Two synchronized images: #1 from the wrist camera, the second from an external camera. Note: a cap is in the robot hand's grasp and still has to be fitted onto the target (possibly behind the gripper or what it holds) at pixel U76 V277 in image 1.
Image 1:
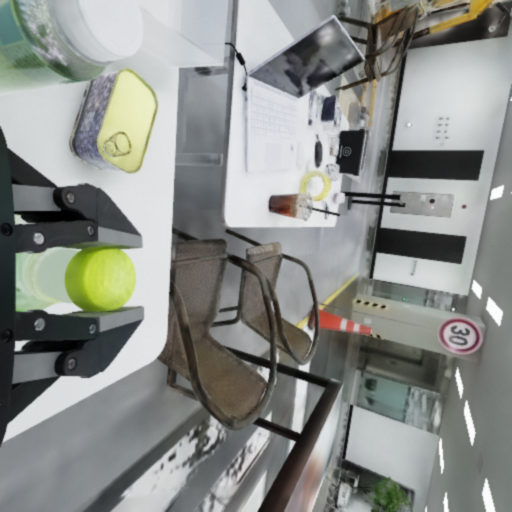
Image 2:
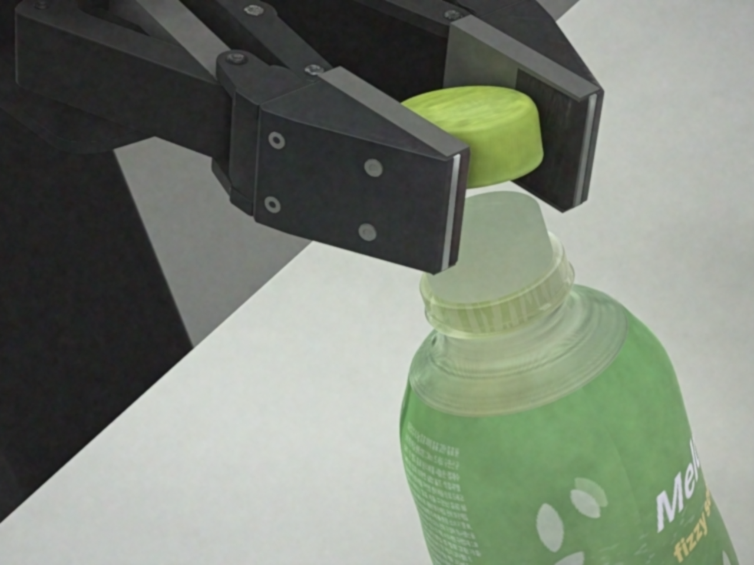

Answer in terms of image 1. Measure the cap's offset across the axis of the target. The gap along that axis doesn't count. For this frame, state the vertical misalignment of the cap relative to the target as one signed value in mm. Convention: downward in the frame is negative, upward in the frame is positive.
+2 mm
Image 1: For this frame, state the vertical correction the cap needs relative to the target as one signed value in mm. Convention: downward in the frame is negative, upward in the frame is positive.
-2 mm
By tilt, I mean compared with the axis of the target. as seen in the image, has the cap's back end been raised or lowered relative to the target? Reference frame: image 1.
it's been raised.
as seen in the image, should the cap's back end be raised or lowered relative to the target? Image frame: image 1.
it should be lowered.
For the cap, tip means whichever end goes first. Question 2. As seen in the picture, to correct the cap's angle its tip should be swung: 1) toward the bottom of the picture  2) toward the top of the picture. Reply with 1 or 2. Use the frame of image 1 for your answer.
2
